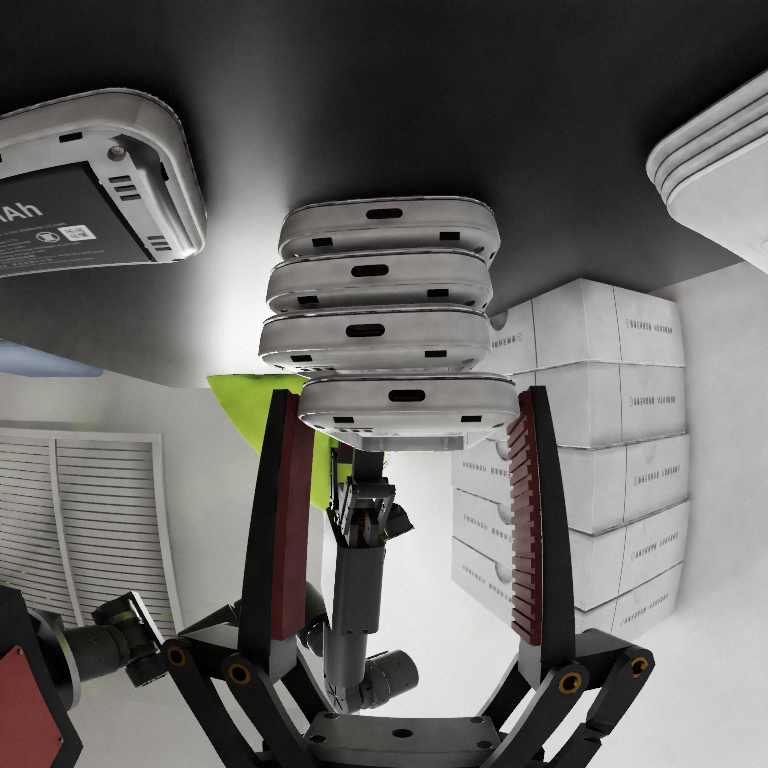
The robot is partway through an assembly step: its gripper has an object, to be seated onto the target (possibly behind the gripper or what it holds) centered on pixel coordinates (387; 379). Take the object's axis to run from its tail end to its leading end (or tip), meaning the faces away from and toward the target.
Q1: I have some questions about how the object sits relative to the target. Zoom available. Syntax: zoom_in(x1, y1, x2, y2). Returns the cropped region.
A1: zoom_in(200, 130, 650, 580)
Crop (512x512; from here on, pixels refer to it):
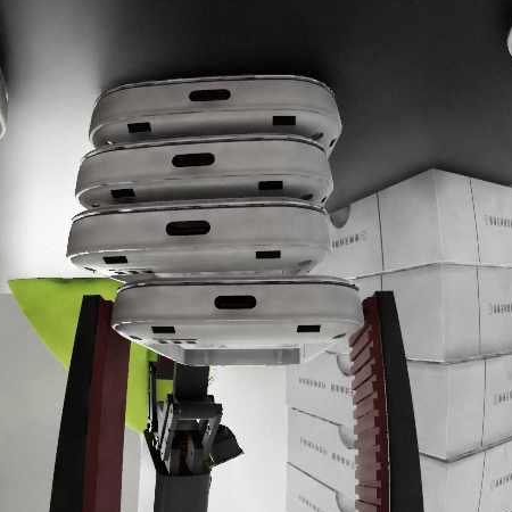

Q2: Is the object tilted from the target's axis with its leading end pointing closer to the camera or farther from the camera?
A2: farther

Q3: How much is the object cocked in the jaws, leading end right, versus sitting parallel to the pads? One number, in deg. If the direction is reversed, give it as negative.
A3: 0

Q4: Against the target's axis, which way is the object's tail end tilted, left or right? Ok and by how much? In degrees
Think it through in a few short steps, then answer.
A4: Leading end at (240, 313)
10 mm back along its center line: (240, 343)
If it were straight, that would be at (240, 343)
The difference has a component of 0.6 px left
At about 2.95 px/mm, that's 0.6 / 2.95 = 0.2 mm
Its tail end leans asin(0.2 / 10) = 1° that way, so its leading end points right
Answer: 1 degree left

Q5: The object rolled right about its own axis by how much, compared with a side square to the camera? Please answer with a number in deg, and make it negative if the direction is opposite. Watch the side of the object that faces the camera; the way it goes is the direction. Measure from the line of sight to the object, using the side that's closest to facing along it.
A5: -1

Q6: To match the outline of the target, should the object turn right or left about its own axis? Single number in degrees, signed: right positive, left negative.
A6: 0
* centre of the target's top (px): (212, 284)
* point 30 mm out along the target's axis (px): (214, 376)
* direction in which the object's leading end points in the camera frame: [0.01, -0.97, 0.24]
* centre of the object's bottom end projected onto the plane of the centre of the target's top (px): (239, 285)
